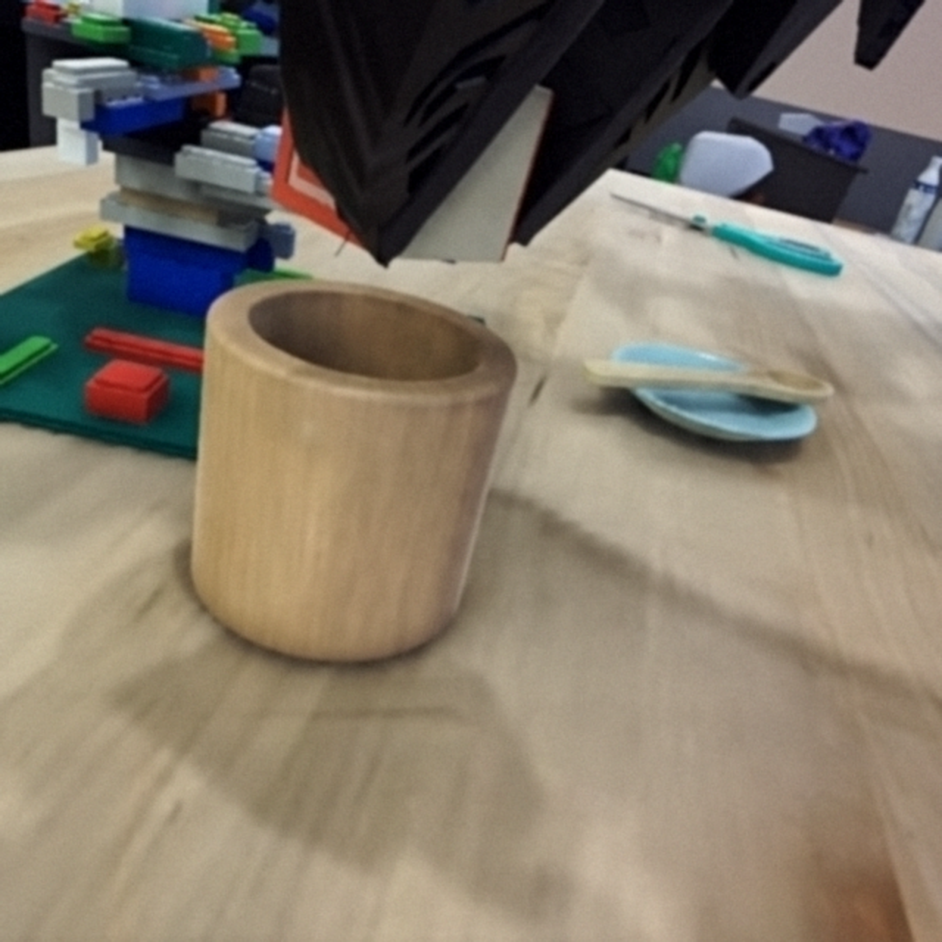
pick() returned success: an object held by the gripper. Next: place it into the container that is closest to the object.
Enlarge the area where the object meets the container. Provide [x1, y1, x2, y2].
[140, 90, 590, 540]
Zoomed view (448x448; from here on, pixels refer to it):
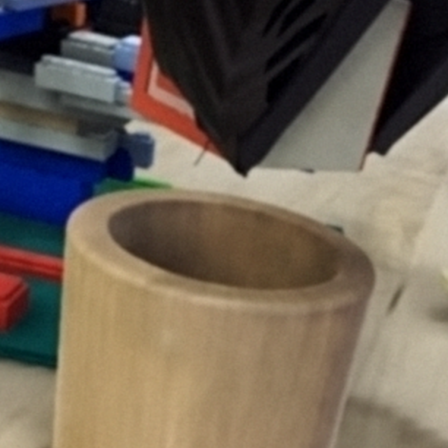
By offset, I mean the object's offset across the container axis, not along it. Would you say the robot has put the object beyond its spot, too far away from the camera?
No
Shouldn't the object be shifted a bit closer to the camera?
No
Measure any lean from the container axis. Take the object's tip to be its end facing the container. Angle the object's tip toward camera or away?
away
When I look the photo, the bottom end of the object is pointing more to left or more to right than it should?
left
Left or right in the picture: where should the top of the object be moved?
Left
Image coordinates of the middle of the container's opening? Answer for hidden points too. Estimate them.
(228, 238)
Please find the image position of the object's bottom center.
(248, 141)
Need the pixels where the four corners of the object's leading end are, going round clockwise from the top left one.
(128, 108), (255, 120), (362, 173), (238, 168)
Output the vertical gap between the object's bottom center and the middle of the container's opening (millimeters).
19.6 mm
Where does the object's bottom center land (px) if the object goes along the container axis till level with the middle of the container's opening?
(231, 246)
